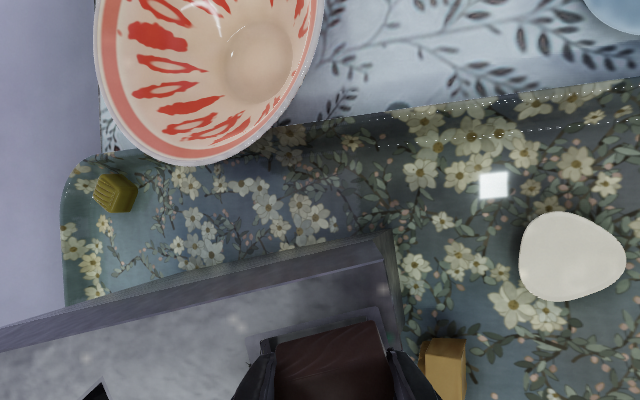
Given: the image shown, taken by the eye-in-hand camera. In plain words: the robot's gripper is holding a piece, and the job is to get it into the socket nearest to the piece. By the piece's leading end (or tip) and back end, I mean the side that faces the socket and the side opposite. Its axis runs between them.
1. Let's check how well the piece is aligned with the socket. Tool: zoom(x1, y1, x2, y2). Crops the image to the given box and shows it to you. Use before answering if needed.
zoom(190, 140, 450, 400)
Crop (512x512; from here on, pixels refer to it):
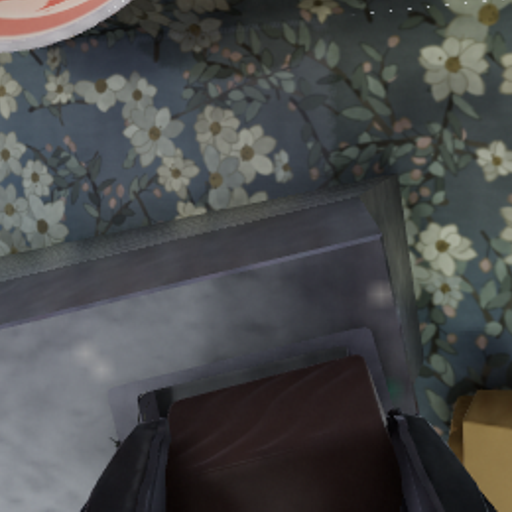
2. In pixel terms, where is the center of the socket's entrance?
[254, 419]
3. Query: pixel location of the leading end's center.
[277, 413]
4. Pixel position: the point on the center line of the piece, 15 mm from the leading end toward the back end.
[279, 474]
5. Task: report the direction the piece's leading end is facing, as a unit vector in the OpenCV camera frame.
[0.02, -0.14, 0.99]
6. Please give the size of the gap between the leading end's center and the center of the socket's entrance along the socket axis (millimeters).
3.1
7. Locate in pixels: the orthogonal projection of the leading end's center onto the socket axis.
[255, 431]
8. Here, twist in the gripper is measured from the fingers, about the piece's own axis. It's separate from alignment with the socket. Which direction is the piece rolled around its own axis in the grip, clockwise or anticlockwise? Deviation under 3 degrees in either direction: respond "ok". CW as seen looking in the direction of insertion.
anticlockwise
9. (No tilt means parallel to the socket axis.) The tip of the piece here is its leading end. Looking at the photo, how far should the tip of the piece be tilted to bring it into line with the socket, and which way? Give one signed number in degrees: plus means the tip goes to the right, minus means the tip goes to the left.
-3°
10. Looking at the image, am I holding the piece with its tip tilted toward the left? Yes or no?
No
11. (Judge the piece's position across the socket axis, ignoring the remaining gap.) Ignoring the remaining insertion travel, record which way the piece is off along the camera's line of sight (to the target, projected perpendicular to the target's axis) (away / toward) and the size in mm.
Toward, 3.0 mm
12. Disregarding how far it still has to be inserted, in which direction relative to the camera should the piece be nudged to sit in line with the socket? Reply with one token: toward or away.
away
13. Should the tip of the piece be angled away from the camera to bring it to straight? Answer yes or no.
no
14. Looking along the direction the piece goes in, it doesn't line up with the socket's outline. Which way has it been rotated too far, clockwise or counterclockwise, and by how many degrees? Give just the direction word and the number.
counterclockwise 3
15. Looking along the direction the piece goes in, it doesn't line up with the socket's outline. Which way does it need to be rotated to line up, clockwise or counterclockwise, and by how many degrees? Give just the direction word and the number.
clockwise 3
